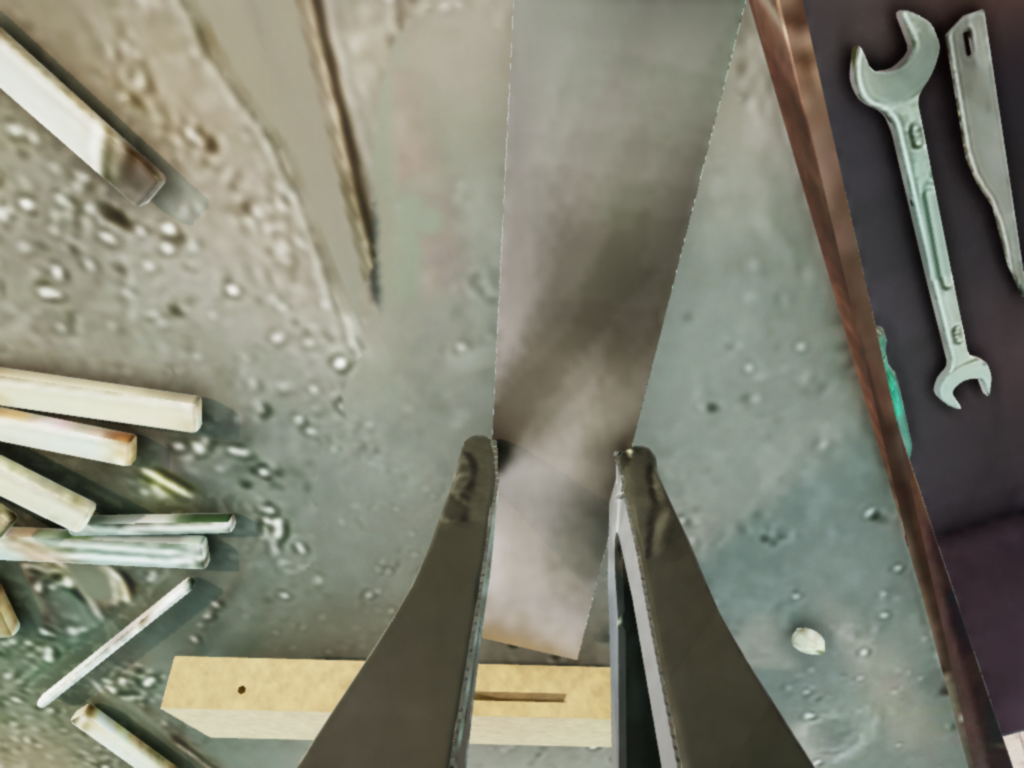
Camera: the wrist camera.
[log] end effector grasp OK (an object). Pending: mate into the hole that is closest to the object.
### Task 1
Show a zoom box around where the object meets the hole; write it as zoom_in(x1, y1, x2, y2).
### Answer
zoom_in(380, 370, 750, 740)
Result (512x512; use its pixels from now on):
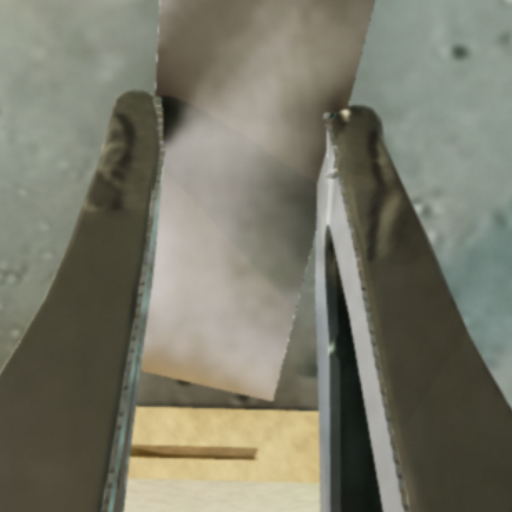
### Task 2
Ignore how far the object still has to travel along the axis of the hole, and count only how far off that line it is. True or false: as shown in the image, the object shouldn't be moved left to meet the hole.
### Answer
False
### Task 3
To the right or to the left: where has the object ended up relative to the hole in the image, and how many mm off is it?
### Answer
To the right, 3 mm
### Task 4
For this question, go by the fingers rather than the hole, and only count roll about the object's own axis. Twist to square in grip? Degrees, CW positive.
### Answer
-9°
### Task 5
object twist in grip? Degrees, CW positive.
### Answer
+9°
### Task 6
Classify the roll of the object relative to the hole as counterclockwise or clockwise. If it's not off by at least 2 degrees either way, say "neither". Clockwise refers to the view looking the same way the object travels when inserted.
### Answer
Clockwise
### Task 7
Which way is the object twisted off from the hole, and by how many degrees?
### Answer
Clockwise, 12°
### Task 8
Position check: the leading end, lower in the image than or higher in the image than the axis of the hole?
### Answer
Higher
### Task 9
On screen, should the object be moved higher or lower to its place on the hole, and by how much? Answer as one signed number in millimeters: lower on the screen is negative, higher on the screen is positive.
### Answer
-9 mm
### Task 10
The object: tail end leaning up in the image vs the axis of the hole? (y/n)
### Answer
Yes
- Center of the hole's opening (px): [190, 452]
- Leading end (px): [207, 383]
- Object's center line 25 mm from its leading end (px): [218, 309]
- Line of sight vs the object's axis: 26 degrees
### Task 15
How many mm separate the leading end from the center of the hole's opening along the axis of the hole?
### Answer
Hard to tell from nearly end-on: about 0 to 15 mm. A side view would help.
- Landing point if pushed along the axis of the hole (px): [204, 397]
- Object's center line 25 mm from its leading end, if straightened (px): [214, 337]
